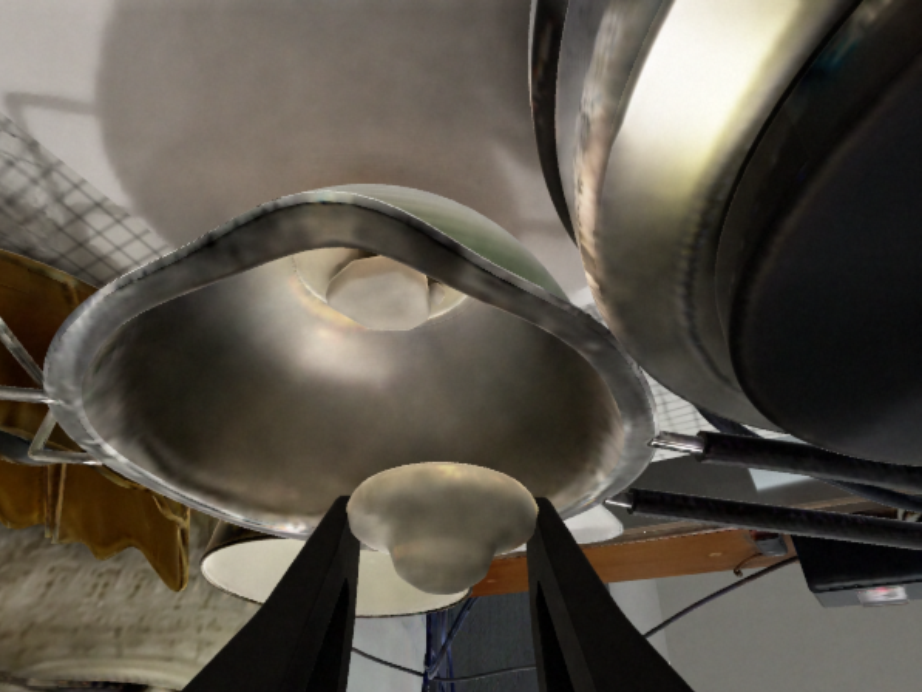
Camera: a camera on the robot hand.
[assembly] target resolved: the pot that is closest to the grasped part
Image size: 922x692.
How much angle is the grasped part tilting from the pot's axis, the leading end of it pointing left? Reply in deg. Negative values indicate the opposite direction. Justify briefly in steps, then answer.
Leading end at [442, 499]
10 mm back along its center line: [441, 551]
If it were straight, that would be at [440, 551]
The difference has a component of 1.2 px right
At about 5.47 px/mm, that's 1.2 / 5.47 = 0.2 mm
Its rear end leans asin(0.2 / 10) = 1° that way, so its leading end points left
So: 1
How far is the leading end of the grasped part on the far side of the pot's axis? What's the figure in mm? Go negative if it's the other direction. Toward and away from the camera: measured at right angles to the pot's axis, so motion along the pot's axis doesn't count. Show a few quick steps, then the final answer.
Leading end at [442, 499], pot at [363, 451]
Gap along the axis ≈ 15.7 mm
Pushed straight in, it lands at [444, 428]
Its miss has a component of 29.3 px toward the camera
Scale that way ≈ 2.18 px/mm
Offset = 29.3 / 2.18 = 13.4 mm
So: -13.4
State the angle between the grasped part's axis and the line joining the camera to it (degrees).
66°
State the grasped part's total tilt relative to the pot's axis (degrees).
2°
